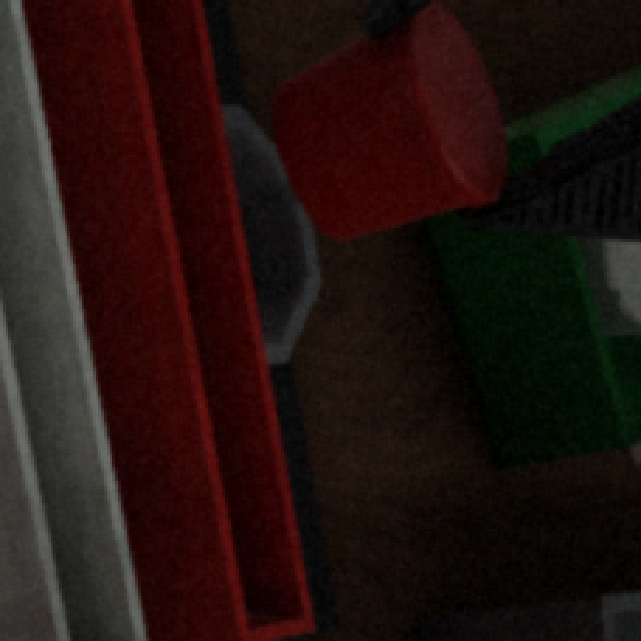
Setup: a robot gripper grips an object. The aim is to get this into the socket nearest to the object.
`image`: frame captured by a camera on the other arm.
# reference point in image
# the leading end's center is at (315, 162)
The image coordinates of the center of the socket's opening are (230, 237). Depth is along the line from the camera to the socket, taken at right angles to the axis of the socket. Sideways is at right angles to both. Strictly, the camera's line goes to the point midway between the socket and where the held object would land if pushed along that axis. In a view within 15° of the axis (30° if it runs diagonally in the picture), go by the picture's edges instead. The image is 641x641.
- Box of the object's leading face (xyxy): [271, 82, 357, 241]

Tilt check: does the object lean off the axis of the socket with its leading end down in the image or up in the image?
Down

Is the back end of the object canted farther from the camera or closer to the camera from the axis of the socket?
Farther
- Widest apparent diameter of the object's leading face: 170 px
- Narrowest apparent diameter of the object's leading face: 64 px
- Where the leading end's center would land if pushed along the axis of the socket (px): (187, 200)
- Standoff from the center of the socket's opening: 37.7 mm

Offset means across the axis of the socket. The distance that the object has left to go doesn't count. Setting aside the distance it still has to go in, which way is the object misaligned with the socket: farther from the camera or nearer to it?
Nearer

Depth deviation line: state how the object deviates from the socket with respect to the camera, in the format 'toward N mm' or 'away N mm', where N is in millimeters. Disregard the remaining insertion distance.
toward 9.4 mm
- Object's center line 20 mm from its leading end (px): (400, 125)
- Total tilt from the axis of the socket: 18.5 deg
